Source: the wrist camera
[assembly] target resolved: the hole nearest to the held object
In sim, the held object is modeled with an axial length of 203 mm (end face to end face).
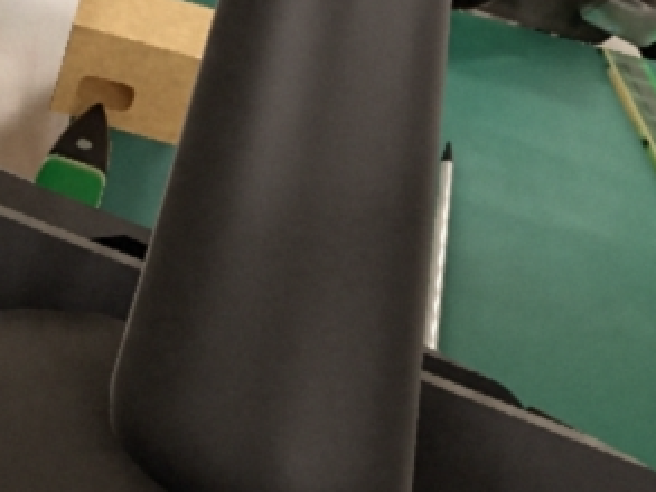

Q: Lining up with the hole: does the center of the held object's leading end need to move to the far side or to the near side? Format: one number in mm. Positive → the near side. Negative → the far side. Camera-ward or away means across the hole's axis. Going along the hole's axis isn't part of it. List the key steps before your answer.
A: Leading end at (100, 105), hole at (105, 93)
Gap along the axis ≈ 1.1 mm
Pushed straight in, it lands at (100, 104)
Its miss has a component of 11.2 px to the far side
Scale that way ≈ 2.06 px/mm
Offset = 11.2 / 2.06 = 5.4 mm
Final answer: +5.4
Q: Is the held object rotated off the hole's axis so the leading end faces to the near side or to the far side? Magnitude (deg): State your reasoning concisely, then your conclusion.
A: Leading end at (100, 105)
30 mm back along its center line: (80, 157)
If it were straight, that would be at (91, 160)
The difference has a component of 0.6 px to the near side
At about 2.15 px/mm, that's 0.6 / 2.15 = 0.3 mm
Its back end leans asin(0.3 / 30) = 1° that way, so its leading end points to the far side
Final answer: 1 deg to the far side
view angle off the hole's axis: 37 deg
